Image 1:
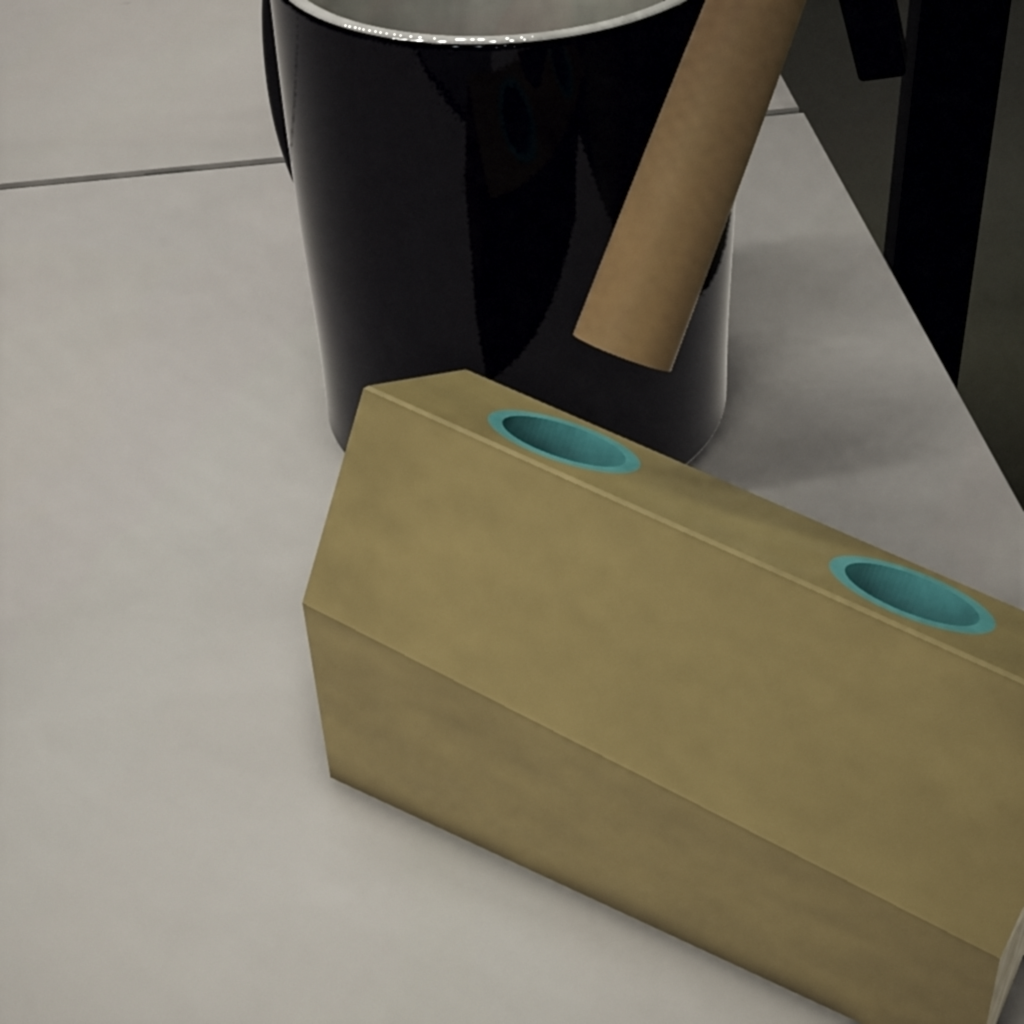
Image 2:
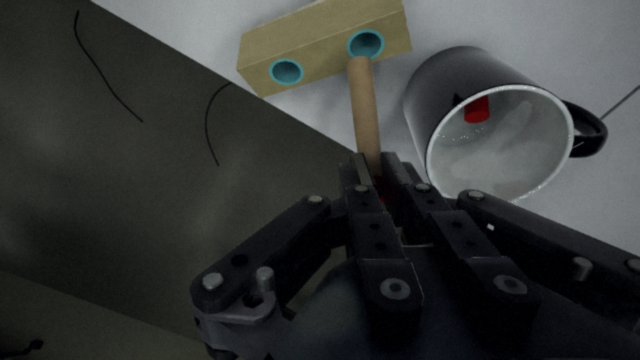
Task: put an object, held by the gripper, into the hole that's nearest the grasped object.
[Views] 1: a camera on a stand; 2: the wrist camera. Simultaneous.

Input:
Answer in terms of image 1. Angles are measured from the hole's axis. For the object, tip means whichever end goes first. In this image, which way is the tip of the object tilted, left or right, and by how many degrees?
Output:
Left, 2.7 degrees
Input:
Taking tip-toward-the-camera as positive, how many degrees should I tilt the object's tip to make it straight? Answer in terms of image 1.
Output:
-5.9 degrees
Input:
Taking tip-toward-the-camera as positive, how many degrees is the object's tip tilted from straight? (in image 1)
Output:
5.9 degrees
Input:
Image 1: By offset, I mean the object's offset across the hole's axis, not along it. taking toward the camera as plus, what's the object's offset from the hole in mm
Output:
+3 mm
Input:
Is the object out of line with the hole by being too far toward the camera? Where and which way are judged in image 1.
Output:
Yes
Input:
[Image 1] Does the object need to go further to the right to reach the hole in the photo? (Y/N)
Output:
N
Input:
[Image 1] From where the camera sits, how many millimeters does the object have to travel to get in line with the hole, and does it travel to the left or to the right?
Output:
4 mm, to the left
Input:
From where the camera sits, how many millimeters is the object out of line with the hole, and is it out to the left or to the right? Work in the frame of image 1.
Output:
4 mm, to the right
